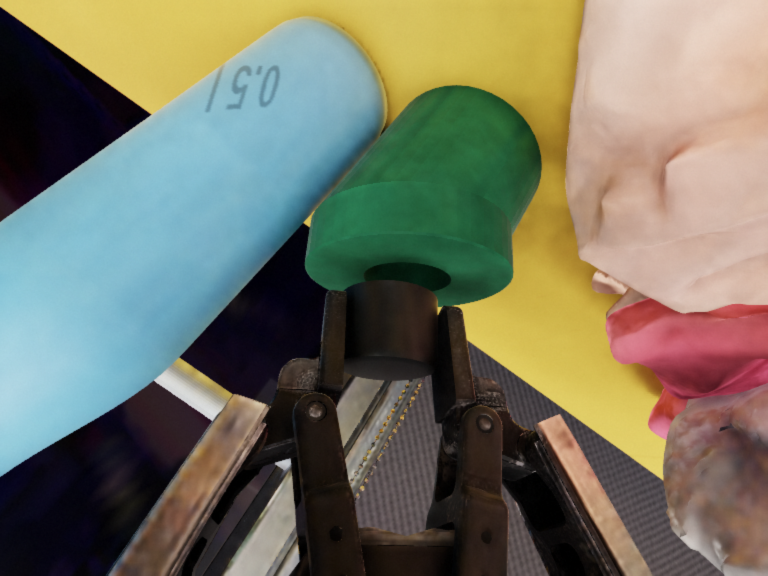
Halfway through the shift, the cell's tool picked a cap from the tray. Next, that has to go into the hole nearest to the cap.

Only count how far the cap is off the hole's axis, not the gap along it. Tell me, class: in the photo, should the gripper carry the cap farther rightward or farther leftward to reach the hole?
It should carry it farther rightward.
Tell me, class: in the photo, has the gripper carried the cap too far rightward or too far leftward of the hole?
It has carried it too far leftward.
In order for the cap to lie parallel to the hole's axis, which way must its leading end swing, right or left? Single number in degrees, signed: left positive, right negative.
-1
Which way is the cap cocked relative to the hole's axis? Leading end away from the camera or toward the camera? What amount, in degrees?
away, 5°
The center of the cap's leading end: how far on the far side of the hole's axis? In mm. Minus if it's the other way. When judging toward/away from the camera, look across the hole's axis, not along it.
-16.9
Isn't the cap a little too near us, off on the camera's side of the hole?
Yes
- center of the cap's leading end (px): (388, 300)
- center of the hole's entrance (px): (407, 279)
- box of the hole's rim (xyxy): [363, 262, 451, 293]
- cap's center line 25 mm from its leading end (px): (386, 364)
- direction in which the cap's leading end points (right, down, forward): [0.05, -0.91, 0.41]
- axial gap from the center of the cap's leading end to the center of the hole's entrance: 15.6 mm
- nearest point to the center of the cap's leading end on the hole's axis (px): (405, 313)
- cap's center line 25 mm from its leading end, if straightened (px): (384, 365)
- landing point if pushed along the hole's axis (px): (391, 263)
